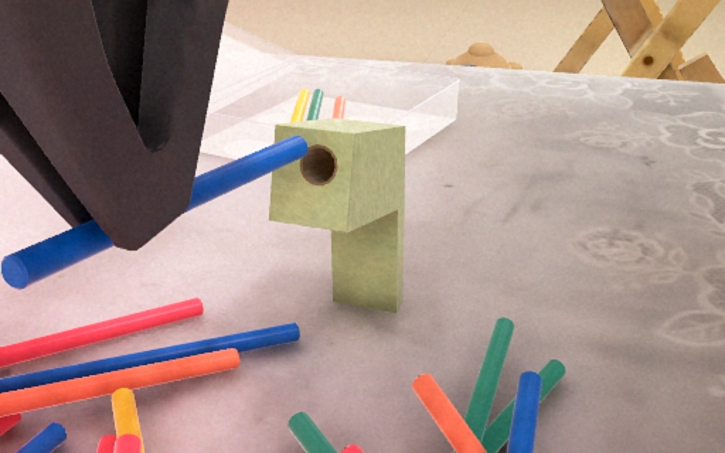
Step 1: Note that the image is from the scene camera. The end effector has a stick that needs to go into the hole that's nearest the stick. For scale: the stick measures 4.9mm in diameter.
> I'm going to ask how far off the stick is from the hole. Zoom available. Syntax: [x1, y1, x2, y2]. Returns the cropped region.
[190, 40, 370, 220]
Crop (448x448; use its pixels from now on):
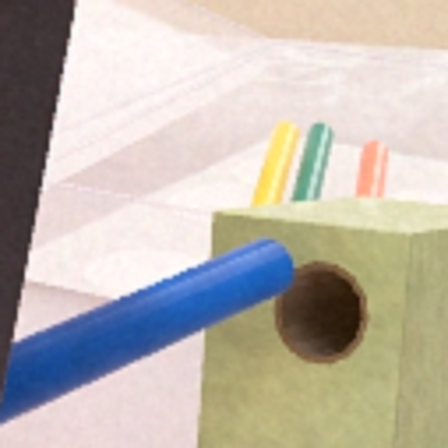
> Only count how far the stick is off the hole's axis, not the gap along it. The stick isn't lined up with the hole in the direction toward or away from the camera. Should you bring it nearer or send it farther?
Nearer
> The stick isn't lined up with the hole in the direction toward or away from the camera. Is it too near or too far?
Too far
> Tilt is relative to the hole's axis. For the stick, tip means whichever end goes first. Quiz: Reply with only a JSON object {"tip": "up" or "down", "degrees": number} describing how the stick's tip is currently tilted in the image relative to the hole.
{"tip": "up", "degrees": 8}
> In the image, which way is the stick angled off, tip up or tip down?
Tip up
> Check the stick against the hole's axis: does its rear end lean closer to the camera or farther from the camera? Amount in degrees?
9° farther
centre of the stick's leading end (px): x=271, y=266
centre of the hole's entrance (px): x=320, y=313
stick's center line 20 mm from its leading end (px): x=136, y=325
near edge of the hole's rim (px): x=361, y=305
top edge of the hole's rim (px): x=312, y=269
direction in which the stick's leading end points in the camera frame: [0.43, -0.30, 0.85]
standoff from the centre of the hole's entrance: 0.64 cm
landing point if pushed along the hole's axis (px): x=300, y=261
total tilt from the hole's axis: 12°
